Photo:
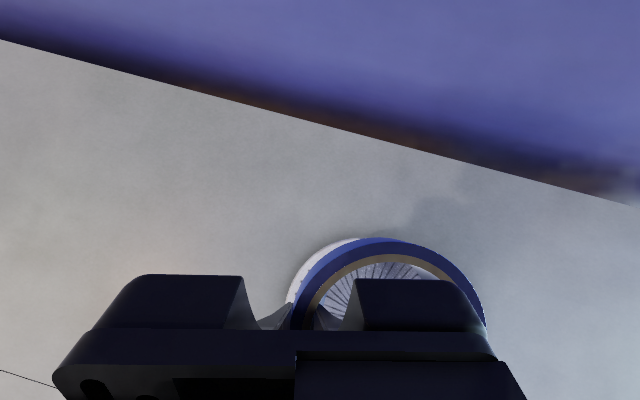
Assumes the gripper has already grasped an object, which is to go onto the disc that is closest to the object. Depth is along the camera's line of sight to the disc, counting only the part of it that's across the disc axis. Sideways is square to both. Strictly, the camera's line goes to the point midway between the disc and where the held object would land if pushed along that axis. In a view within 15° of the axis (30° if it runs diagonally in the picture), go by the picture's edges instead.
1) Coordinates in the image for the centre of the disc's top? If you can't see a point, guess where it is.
(363, 318)
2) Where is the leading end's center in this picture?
(377, 320)
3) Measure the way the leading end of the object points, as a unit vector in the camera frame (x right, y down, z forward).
[-0.06, 0.05, 1.00]
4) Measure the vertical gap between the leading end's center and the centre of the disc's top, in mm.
21.3
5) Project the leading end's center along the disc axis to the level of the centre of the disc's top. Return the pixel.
(370, 311)
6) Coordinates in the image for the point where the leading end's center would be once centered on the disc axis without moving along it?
(368, 329)
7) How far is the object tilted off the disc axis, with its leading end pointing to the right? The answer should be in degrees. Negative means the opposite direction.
0
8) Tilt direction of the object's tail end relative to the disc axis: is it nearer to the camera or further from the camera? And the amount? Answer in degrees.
6 deg further
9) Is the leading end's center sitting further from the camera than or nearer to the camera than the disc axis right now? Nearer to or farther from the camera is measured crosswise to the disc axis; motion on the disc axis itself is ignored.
nearer
